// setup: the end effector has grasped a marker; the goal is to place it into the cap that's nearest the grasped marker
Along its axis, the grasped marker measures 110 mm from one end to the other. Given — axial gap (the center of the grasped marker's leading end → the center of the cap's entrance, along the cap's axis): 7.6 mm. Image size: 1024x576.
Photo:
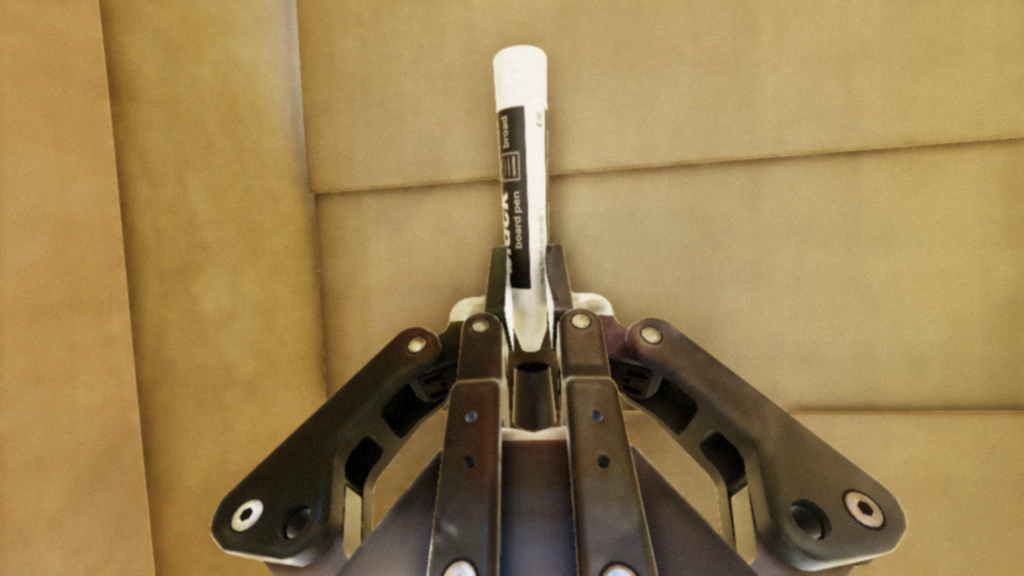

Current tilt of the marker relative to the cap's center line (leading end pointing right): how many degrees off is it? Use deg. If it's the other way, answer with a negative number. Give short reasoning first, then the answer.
Leading end at (530, 347)
50 mm back along its center line: (526, 230)
If it were straight, that would be at (526, 231)
The difference has a component of 0.3 px right
At about 2.45 px/mm, that's 0.3 / 2.45 = 0.1 mm
Its rear end leans asin(0.1 / 50) = 0° that way
Answer: 0
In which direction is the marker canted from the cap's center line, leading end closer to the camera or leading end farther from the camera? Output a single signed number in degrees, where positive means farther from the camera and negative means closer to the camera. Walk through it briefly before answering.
If it were straight, the marker would be seen about 77° from end-on
It's seen about 65° from end-on
Its rear end leans 77 - 65 = 12° closer to the camera, so its leading end points farther from the camera
Answer: 12
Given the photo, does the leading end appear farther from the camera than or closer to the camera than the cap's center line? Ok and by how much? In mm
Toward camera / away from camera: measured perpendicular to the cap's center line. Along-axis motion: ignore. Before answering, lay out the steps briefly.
Leading end at (530, 347), cap at (532, 367)
Gap along the axis ≈ 7.6 mm
Pushed straight in, it lands at (531, 365)
Its miss has a component of 2.4 px farther from the camera
Scale that way ≈ 0.66 px/mm
Offset = 2.4 / 0.66 = 3.6 mm
Answer: farther, 3.6 mm
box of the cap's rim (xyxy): [515, 363, 549, 372]
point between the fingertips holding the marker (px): (527, 263)
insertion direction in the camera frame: [0.04, 1.00, 0.04]
